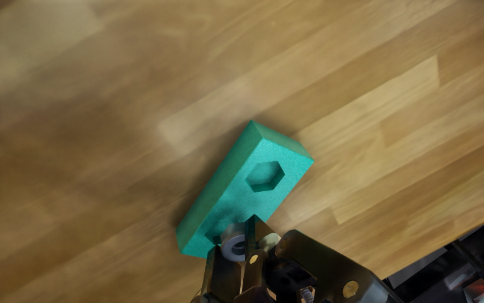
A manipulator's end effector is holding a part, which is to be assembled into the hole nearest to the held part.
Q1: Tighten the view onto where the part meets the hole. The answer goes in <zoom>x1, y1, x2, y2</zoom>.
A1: <zoom>180, 160, 290, 270</zoom>
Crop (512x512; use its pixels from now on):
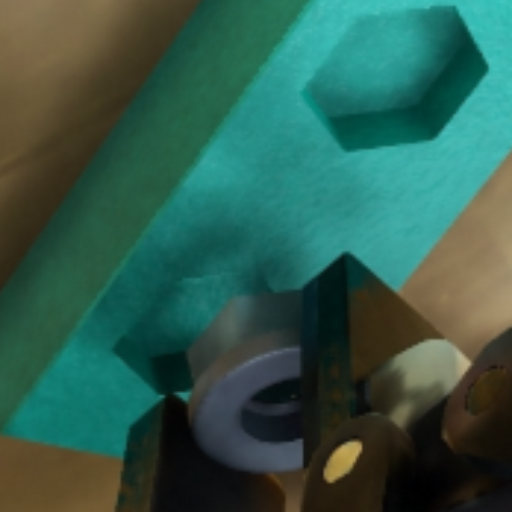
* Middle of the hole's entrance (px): [204, 333]
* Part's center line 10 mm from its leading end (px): [284, 400]
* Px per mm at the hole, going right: 7.6
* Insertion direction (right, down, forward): [-0.30, -0.55, 0.78]
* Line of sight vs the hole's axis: 49°
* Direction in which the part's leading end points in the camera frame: [-0.22, -0.58, 0.79]
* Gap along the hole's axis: 7.8 mm
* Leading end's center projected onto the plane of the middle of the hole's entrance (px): [250, 297]
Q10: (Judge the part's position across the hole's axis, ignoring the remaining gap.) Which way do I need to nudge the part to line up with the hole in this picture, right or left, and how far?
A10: Left, 7.3 mm
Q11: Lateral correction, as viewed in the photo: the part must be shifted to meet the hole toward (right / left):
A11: Left
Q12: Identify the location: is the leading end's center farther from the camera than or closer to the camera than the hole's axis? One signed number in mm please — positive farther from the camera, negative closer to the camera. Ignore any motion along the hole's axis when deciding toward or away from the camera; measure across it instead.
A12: -3.4
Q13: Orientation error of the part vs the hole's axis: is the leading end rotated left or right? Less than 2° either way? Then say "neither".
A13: Right
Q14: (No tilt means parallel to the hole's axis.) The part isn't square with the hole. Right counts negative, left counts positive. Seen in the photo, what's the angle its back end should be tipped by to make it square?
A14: -4°
